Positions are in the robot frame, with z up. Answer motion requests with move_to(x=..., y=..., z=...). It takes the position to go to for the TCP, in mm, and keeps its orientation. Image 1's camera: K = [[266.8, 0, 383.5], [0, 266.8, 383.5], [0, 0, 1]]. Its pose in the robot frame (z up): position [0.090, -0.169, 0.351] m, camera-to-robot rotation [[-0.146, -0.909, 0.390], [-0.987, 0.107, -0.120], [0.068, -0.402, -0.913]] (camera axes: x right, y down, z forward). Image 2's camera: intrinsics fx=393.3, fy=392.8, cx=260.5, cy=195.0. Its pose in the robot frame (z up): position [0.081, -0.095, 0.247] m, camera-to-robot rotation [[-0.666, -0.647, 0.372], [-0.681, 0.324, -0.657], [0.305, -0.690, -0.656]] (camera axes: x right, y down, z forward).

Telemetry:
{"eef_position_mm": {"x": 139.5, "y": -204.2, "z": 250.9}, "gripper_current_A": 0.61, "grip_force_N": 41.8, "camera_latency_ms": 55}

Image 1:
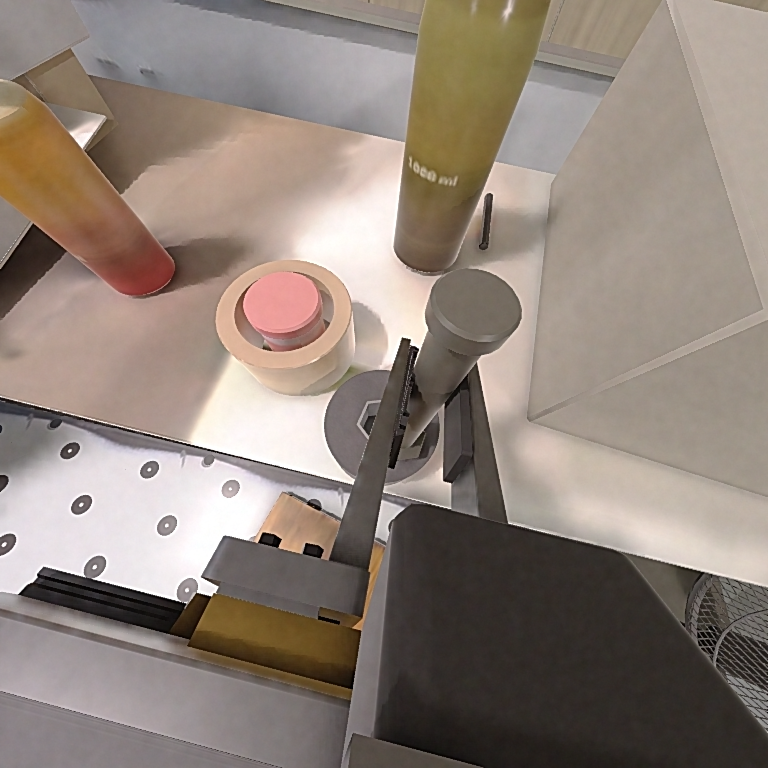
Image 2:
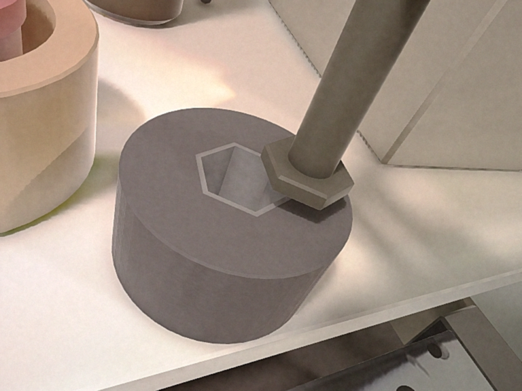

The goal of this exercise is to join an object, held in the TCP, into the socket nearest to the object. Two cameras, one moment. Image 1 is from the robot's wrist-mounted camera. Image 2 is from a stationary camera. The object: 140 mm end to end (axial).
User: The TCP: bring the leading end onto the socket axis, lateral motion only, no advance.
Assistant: move_to(x=156.4, y=-194.1, z=250.9)
